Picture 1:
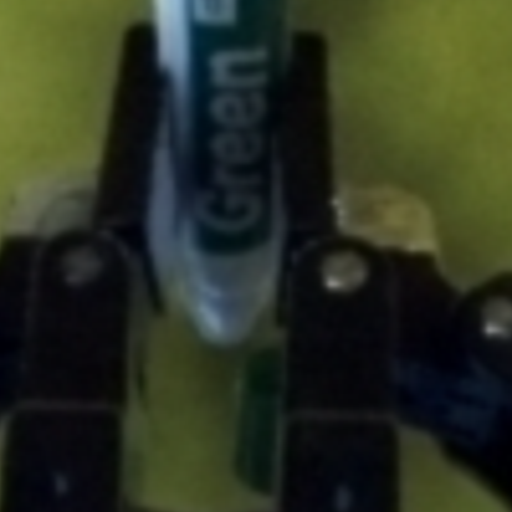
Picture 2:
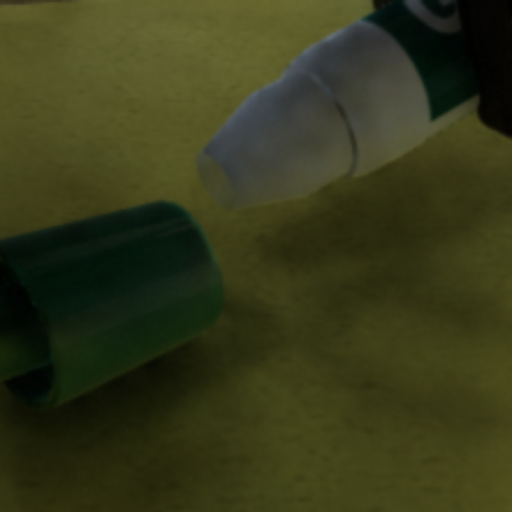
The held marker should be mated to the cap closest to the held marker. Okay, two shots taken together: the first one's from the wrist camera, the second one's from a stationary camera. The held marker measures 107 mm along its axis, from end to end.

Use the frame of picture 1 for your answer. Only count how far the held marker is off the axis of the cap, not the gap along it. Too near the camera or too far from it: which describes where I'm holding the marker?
Too near the camera.
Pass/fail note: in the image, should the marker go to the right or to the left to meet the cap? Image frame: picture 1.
To the right
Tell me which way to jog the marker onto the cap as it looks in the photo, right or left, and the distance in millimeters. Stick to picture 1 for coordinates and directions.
Right, 10.4 millimeters
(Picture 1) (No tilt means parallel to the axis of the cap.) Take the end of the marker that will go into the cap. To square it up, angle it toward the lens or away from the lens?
Toward the lens
